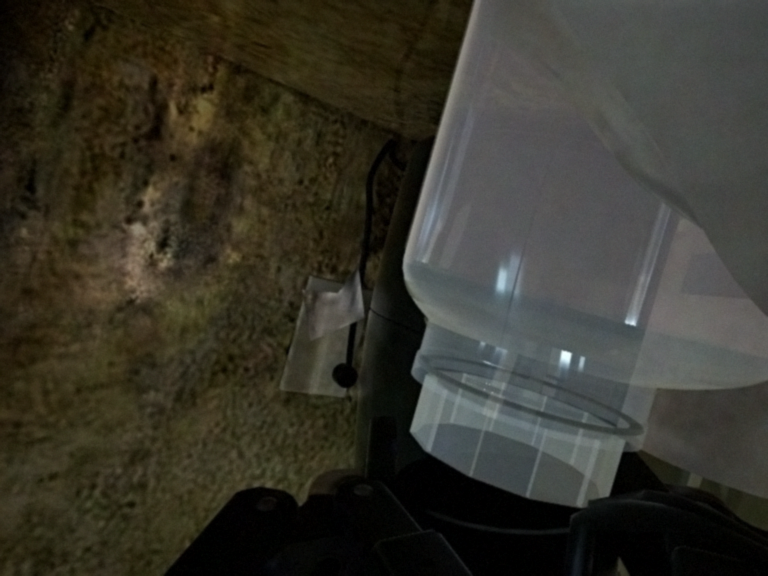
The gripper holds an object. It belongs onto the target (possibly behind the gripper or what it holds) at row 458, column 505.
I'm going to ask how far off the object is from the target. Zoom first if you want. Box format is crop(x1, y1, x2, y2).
crop(290, 226, 640, 576)
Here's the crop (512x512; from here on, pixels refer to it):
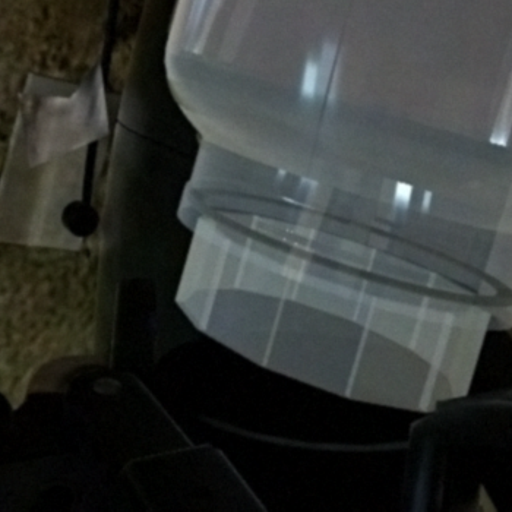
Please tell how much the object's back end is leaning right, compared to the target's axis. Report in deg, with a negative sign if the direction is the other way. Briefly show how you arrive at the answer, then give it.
Leading end at x=310, y=379
10 mm back along its center line: x=308, y=437
If it were straight, that would be at x=294, y=434
The difference has a component of 14.6 px right
At about 6.08 px/mm, that's 14.6 / 6.08 = 2.4 mm
Its back end leans asin(2.4 / 10) = 14° that way, so its leading end points left
Answer: 14
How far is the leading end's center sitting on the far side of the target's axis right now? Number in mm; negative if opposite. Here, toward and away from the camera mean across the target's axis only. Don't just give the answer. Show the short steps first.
Leading end at x=310, y=379, target at x=315, y=339
Gap along the axis ≈ 7.5 mm
Pushed straight on, it lands at x=322, y=338
Its miss has a component of 4.1 px to the far side
Scale that way ≈ 1.52 px/mm
Offset = 4.1 / 1.52 = 2.7 mm
Answer: 2.7
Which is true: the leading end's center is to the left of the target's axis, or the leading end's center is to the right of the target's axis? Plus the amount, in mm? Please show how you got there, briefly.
Leading end at x=310, y=379, target at x=315, y=339
Gap along the axis ≈ 7.5 mm
Pushed straight on, it lands at x=322, y=338
Its miss has a component of 5.9 px right
Scale that way ≈ 6.12 px/mm
Offset = 5.9 / 6.12 = 1.0 mm
Answer: right, 1.0 mm
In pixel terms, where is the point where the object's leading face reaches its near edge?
x=293, y=447
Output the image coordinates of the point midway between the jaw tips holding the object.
x=291, y=321
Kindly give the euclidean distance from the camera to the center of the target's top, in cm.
15.1 cm
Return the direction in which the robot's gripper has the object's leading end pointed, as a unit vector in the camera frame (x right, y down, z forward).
[0.02, -1.00, -0.02]
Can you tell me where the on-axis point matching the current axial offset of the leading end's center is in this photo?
x=303, y=382
